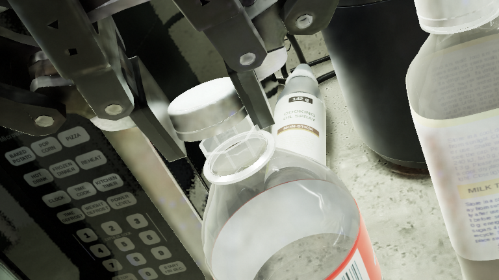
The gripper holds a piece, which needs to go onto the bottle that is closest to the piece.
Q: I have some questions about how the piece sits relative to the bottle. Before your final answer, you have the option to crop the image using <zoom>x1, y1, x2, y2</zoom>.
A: <zoom>130, 40, 280, 190</zoom>
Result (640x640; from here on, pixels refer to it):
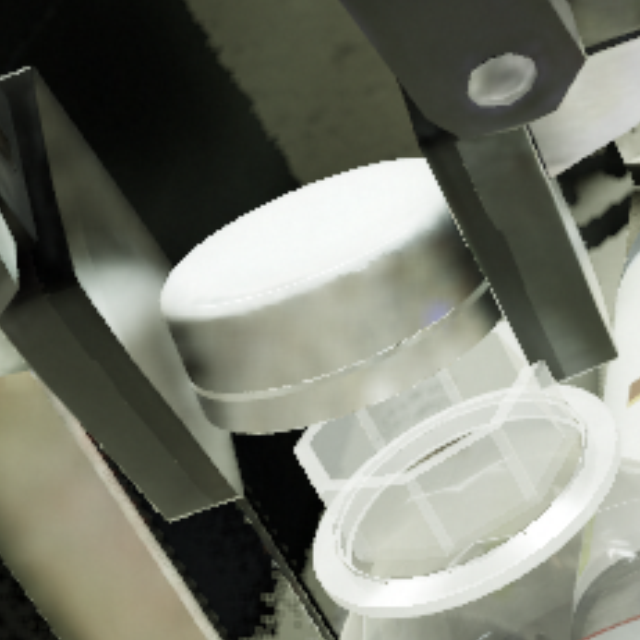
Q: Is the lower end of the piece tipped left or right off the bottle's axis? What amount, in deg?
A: Left, 5 deg
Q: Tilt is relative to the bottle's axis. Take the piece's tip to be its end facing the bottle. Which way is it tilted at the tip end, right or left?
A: left
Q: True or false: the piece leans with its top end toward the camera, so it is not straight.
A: False
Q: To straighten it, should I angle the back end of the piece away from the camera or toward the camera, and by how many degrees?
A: Toward the camera, 7 degrees
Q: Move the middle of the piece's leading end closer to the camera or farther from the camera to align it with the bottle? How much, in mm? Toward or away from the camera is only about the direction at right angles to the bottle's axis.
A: Closer, 4.5 mm
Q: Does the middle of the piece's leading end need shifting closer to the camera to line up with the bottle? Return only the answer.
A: Yes
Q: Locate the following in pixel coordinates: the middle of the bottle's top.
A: (414, 403)
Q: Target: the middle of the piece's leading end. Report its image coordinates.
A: (360, 349)
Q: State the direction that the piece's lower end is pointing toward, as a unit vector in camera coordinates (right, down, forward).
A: [0.36, 0.85, 0.39]
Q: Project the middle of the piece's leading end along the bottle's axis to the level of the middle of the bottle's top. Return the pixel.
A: (384, 392)
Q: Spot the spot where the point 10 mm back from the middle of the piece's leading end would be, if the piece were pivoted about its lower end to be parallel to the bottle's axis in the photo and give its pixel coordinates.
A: (306, 253)
